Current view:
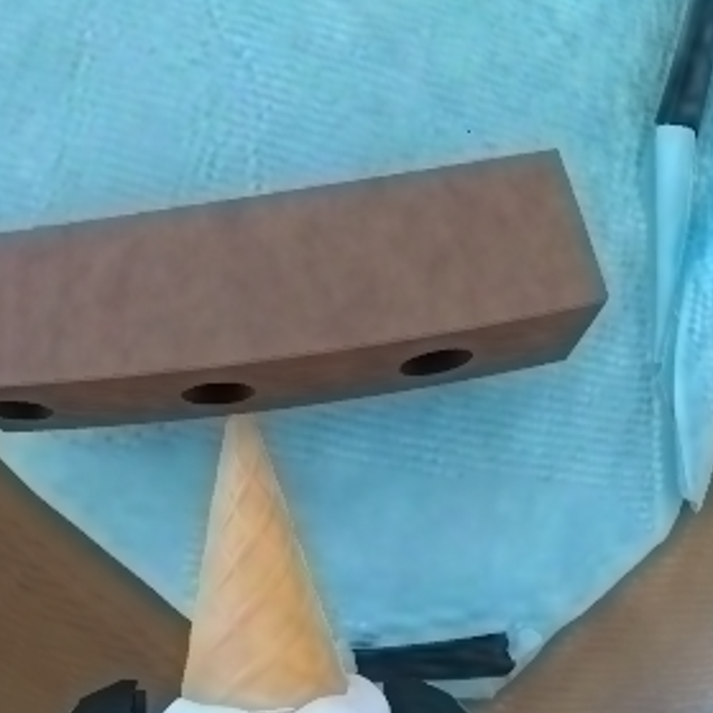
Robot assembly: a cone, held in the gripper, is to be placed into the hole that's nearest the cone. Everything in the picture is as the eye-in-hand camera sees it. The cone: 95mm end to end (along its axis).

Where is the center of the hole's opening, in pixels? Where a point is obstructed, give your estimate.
x=218, y=394

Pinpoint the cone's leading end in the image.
x=240, y=415

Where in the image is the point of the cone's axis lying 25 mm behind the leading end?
x=251, y=545

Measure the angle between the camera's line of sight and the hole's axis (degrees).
73

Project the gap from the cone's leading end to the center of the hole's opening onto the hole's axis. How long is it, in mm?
4.0 mm

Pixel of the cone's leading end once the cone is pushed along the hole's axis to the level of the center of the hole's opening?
x=238, y=395

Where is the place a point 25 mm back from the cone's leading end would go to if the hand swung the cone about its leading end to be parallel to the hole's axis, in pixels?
x=251, y=545

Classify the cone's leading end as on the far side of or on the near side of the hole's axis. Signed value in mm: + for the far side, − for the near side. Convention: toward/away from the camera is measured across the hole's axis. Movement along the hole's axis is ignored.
1.7

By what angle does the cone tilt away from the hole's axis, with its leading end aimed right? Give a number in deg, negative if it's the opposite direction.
0
